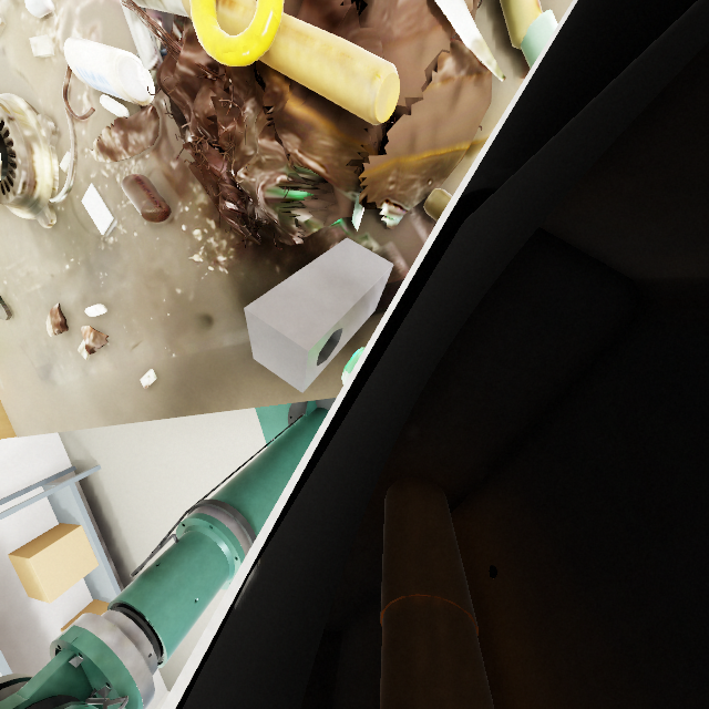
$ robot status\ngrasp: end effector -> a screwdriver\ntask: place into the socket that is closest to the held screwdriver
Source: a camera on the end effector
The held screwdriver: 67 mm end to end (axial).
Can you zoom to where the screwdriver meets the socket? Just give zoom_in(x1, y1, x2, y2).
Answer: zoom_in(290, 280, 410, 400)
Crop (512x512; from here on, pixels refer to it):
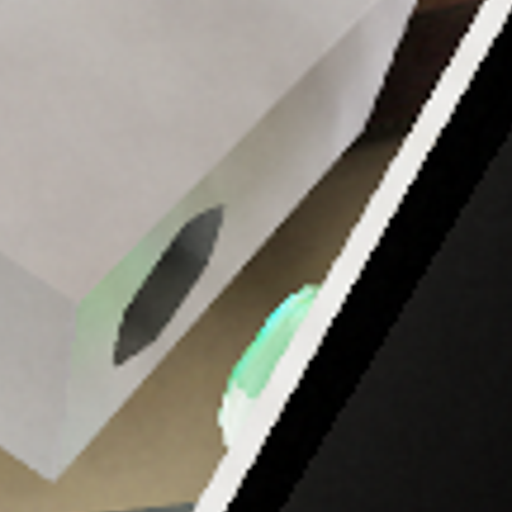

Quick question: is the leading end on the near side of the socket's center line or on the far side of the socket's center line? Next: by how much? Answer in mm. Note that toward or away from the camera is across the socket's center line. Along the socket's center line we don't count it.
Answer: Can't tell exactly from this view: probably between 4.0 mm to the near side and 7.0 mm to the far side. I'd look again from closer, or from another side.

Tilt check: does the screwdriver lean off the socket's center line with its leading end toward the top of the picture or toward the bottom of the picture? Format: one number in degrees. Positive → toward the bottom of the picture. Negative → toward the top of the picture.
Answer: -1

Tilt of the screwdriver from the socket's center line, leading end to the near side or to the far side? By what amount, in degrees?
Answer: 4 deg to the far side

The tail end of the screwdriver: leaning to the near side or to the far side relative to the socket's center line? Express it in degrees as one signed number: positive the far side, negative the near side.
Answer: -4
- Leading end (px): (260, 348)
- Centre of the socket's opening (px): (169, 285)
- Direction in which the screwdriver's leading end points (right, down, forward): [-0.81, -0.54, 0.22]
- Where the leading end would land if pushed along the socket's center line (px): (169, 288)
